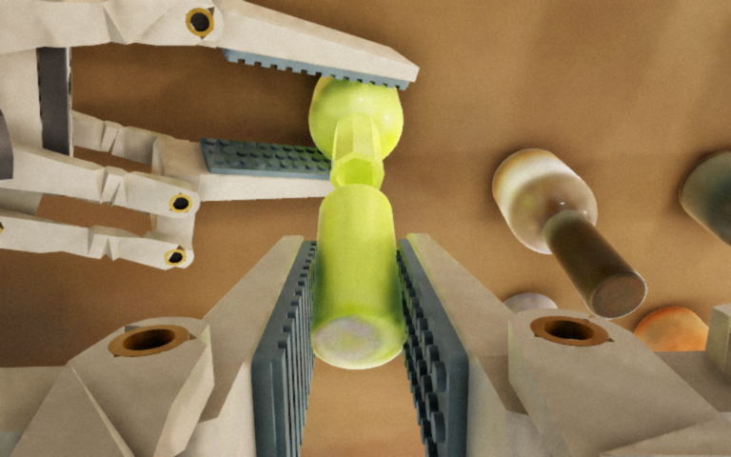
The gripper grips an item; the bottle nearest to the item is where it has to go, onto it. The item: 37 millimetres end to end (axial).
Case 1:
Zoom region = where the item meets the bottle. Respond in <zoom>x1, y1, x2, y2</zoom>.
<zoom>210, 90, 490, 370</zoom>
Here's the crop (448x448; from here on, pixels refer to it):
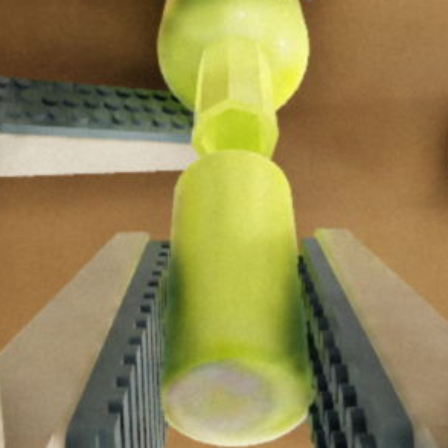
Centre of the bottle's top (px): (234, 139)
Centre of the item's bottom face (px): (232, 194)
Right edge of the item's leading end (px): (290, 192)
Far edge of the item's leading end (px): (233, 237)
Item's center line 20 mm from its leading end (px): (234, 293)
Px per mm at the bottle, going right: 6.8
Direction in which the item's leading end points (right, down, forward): [-0.03, -0.65, 0.76]
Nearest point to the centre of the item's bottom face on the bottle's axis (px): (235, 157)
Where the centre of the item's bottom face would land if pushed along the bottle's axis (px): (232, 174)
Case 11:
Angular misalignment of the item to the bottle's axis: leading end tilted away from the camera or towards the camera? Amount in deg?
11 degrees towards
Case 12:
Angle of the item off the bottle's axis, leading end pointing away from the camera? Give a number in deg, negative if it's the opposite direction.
-11
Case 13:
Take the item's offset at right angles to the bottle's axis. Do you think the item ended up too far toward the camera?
No
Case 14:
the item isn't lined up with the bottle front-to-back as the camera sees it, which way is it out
back, away from the camera
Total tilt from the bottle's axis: 11 degrees
